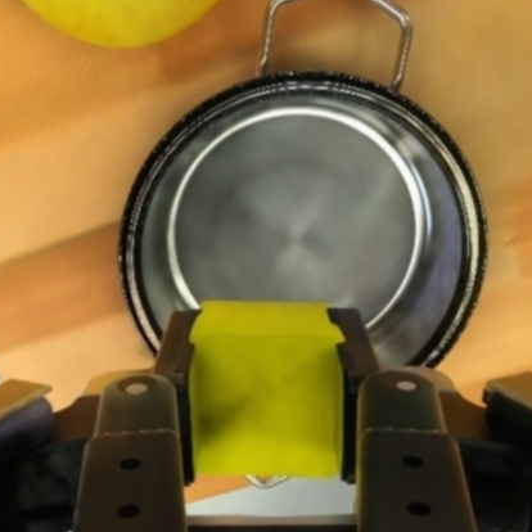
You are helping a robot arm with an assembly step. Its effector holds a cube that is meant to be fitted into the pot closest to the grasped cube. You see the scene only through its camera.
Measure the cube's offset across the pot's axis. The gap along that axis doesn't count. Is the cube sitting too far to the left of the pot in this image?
Yes
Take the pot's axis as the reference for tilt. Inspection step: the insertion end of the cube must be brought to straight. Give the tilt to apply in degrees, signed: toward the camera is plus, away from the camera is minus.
7°
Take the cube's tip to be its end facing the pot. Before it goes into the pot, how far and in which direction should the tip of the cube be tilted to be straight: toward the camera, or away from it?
7° toward the camera
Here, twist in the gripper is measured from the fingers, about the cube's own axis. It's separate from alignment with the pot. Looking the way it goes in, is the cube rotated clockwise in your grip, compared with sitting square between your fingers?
Yes
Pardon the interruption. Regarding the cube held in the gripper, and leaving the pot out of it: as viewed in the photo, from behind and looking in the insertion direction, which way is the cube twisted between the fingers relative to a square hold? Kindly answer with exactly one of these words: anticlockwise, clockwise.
clockwise
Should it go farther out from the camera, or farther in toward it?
Farther in toward the camera, 8.6 mm.
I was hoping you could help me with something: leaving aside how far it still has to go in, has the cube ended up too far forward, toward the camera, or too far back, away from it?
back
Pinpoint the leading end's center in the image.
(264,362)
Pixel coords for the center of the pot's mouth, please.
(302,267)
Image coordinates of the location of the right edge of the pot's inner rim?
(481,239)
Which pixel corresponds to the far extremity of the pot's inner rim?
(322,420)
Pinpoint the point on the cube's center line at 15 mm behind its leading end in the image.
(264,384)
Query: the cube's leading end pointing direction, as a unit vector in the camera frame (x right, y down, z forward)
[0.03, -0.28, 0.96]
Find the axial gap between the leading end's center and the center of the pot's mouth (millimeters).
39.0
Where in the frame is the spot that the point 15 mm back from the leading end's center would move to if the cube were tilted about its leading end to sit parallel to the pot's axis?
(266,393)
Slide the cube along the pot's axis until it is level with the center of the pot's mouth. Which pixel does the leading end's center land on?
(260,303)
